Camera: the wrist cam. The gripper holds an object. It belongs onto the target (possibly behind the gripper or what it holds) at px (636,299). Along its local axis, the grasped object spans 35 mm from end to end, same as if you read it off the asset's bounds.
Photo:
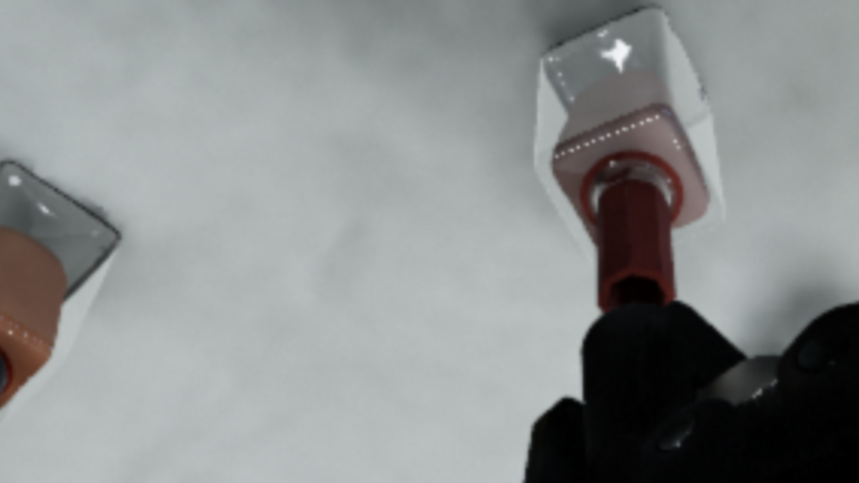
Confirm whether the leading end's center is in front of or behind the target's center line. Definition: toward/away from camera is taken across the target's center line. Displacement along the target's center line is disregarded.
in front
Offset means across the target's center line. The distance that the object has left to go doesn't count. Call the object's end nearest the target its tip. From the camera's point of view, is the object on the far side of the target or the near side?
The near side
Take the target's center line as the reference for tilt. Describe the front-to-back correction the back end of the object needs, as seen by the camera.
Leaning away from the camera
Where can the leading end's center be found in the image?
[637, 352]
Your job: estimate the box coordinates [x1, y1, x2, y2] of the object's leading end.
[580, 302, 693, 401]
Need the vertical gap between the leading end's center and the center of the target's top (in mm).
18
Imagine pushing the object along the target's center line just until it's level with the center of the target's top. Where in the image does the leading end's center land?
[634, 285]
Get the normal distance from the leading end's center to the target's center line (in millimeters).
3
